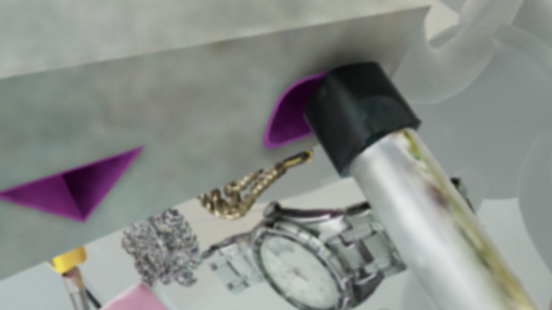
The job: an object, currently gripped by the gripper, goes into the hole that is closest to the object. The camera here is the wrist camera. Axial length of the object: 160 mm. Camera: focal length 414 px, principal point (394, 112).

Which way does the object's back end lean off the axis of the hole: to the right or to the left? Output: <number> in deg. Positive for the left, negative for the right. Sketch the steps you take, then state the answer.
Leading end at (339, 87)
30 mm back along its center line: (436, 233)
If it were straight, that would be at (455, 218)
The difference has a component of 23.6 px to the left
At about 6.53 px/mm, that's 23.6 / 6.53 = 3.6 mm
Its back end leans asin(3.6 / 30) = 7° that way, so its leading end points to the right
So: +7
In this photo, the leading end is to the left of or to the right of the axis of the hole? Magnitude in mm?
Right, 6.5 mm
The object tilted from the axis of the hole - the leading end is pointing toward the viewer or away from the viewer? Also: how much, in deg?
Away, 1 degree
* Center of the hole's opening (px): (309, 108)
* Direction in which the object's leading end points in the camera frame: [-0.54, -0.76, 0.36]
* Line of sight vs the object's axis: 62 degrees
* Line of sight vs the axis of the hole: 63 degrees
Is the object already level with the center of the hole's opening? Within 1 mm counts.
Yes
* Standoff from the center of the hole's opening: 0.5 mm
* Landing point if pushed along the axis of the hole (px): (338, 85)
